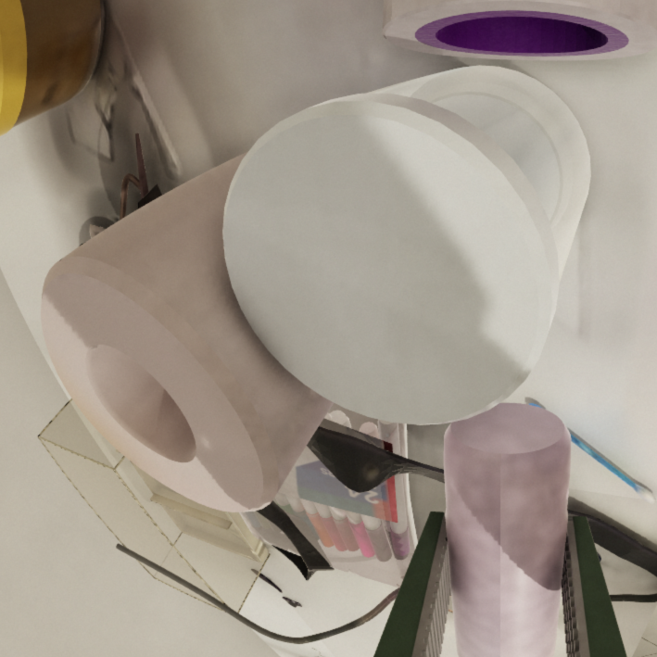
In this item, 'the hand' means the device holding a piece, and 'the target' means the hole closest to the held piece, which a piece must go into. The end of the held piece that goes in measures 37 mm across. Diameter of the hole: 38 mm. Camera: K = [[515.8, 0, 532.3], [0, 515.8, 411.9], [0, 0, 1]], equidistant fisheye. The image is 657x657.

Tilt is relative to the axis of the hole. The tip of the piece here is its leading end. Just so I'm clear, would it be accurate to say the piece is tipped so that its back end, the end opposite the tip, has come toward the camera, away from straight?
Yes
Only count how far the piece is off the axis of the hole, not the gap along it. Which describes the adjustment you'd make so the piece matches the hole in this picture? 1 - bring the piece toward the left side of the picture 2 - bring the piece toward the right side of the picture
2
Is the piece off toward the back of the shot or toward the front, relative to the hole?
Toward the back
